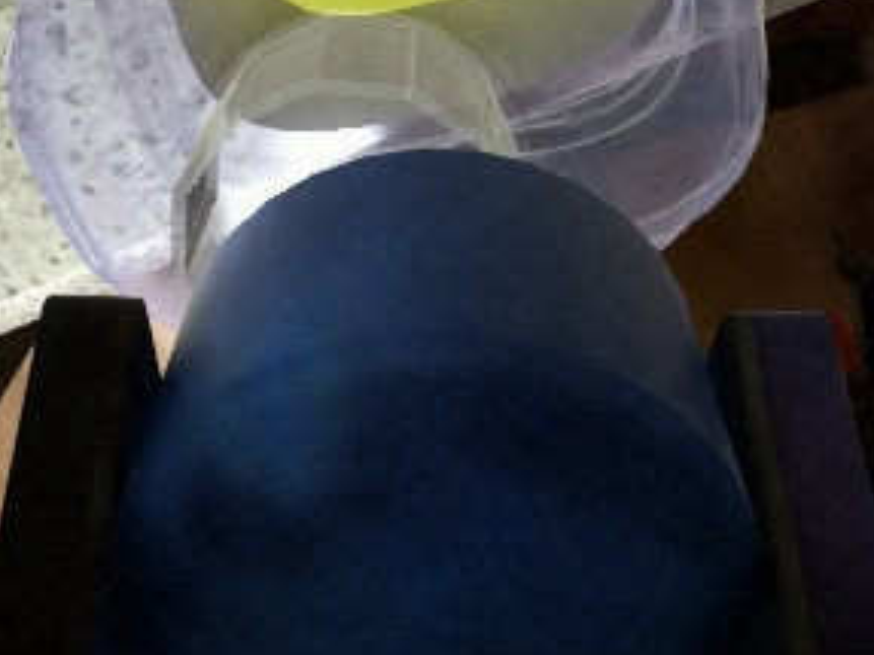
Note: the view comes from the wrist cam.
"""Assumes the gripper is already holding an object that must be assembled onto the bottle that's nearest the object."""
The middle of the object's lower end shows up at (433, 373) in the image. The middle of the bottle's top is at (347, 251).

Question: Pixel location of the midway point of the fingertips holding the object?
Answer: (426, 361)

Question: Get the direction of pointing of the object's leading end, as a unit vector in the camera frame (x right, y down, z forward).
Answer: [0.07, -0.53, 0.84]

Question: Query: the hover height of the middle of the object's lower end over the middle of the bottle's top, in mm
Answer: 22.7

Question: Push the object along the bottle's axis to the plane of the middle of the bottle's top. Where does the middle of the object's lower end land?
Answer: (432, 254)

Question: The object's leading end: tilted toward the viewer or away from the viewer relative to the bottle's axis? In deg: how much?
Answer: 4 deg toward

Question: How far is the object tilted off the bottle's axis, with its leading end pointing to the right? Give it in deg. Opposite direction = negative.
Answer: 0

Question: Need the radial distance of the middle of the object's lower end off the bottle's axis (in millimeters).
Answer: 8.5
